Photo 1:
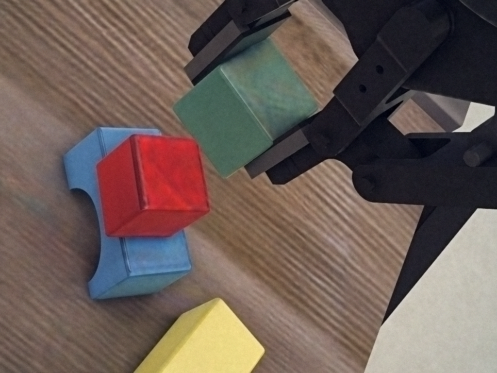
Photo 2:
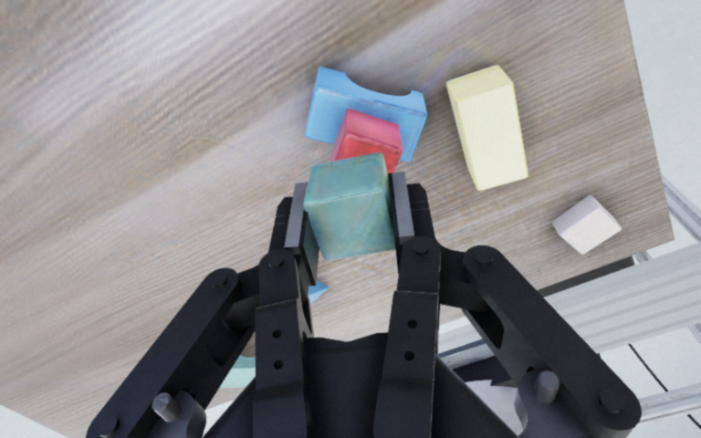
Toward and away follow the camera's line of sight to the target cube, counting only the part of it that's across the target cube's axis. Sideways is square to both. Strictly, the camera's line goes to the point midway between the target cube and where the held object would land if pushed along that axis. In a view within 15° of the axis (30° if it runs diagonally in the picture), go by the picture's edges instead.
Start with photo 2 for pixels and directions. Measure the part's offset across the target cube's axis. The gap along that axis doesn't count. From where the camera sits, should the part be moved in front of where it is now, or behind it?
behind
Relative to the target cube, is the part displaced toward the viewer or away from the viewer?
Toward the viewer
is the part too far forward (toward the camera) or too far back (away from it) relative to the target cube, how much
too far forward, 6.1 mm
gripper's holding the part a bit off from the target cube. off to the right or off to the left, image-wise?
to the left
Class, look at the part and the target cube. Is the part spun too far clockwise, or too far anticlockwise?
anticlockwise
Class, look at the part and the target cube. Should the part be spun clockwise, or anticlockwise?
clockwise
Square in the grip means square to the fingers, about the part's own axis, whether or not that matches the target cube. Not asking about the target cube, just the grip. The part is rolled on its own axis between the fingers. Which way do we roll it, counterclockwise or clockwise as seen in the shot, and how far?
Clockwise, 6°
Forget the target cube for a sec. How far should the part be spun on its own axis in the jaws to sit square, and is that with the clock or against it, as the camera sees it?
6 degrees with the clock
